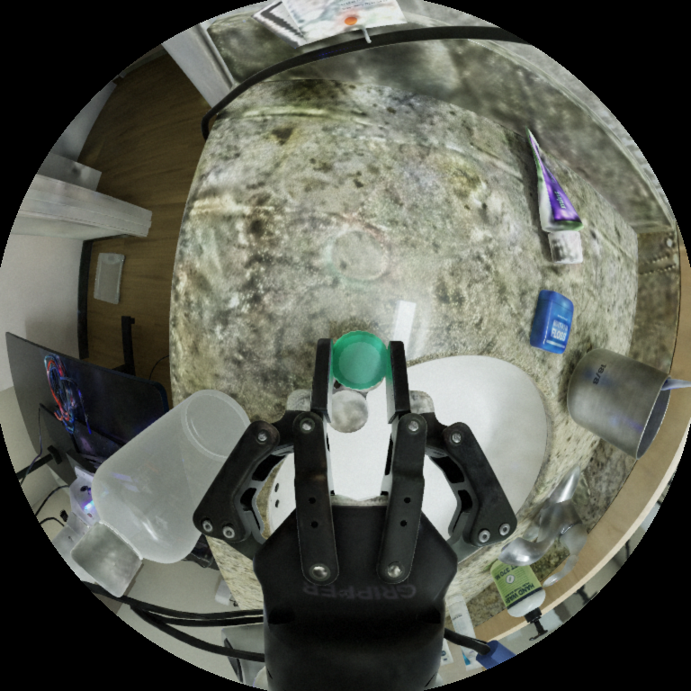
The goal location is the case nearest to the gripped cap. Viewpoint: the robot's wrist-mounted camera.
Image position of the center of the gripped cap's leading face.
(358, 359)
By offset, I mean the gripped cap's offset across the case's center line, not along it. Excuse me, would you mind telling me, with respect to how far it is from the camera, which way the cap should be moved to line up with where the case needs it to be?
Farther from the camera
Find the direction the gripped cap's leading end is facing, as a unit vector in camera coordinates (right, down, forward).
[0.00, -0.14, 0.99]
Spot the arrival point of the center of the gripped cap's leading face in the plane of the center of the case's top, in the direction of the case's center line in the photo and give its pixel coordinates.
(356, 350)
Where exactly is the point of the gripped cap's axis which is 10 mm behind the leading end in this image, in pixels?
(360, 363)
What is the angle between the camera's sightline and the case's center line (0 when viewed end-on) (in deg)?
19
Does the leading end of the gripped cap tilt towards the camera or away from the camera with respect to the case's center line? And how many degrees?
3° away
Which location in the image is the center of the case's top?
(365, 373)
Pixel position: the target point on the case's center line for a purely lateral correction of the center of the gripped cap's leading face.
(368, 385)
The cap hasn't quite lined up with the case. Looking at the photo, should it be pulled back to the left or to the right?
It should be pulled back to the right.
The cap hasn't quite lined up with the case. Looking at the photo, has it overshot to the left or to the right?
It has overshot to the left.
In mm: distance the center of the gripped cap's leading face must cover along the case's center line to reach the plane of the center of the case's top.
23 mm
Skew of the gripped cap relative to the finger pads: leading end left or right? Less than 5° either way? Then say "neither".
neither
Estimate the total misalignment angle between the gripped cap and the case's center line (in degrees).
4
